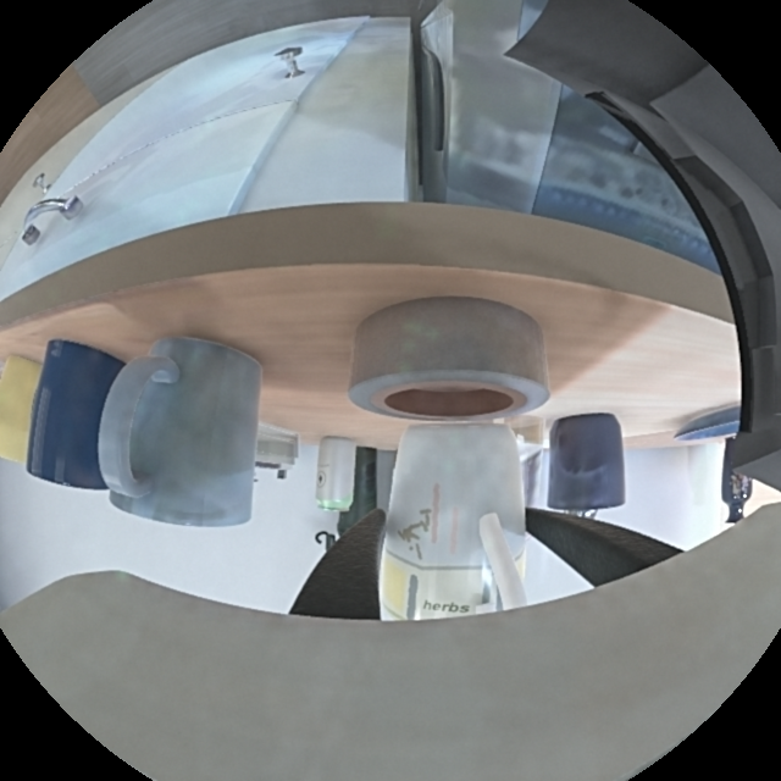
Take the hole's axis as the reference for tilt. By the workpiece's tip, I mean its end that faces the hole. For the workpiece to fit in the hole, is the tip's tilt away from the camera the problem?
No

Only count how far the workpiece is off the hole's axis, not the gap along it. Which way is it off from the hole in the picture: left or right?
Right

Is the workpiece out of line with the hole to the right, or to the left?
right

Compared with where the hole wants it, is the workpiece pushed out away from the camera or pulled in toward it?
Pushed out

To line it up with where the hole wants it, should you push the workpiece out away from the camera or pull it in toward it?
Pull in

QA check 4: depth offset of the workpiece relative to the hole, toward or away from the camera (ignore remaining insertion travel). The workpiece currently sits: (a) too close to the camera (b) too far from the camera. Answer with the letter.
b
